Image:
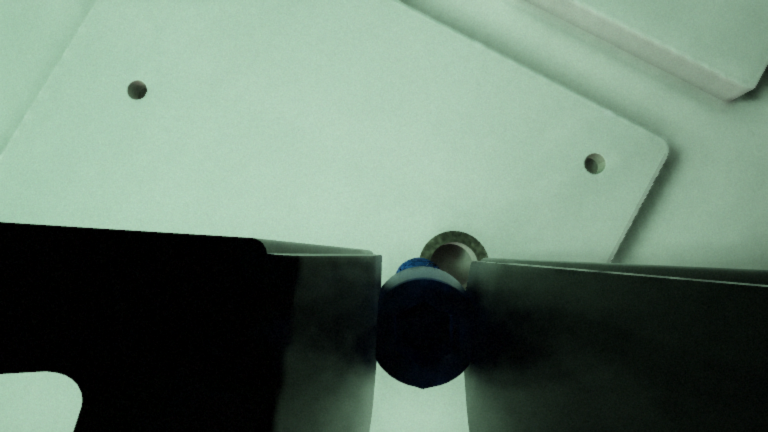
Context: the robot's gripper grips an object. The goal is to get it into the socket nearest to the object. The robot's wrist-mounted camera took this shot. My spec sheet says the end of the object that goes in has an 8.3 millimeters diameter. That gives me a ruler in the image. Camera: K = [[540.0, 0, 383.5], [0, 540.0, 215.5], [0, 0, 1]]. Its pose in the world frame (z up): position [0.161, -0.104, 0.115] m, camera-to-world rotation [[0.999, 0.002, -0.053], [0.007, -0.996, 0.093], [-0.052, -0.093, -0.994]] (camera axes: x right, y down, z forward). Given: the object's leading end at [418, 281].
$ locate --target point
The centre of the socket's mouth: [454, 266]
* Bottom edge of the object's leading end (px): [418, 306]
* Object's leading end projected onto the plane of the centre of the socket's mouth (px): [418, 280]

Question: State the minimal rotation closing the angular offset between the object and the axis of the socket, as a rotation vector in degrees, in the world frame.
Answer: [-10, 0, 0]

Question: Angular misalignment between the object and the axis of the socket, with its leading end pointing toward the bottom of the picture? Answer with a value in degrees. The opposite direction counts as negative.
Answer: -10

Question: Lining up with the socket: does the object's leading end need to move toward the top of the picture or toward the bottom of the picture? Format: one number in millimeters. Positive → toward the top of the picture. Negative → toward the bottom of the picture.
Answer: 3

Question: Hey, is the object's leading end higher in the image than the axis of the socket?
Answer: No
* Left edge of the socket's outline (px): [429, 266]

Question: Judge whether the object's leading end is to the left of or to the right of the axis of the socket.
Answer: Left

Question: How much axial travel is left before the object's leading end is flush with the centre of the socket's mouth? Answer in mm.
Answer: Unclear from nearly end-on: probably 0 to 11 mm. A side view would help.

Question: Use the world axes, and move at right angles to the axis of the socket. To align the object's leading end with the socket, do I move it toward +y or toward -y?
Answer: +y
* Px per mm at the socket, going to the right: 5.5

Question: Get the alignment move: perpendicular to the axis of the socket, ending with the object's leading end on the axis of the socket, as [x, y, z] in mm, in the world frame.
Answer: [6.5, 2.6, 0.0]
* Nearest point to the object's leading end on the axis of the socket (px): [458, 266]
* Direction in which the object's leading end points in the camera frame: [0.05, -0.08, 1.00]
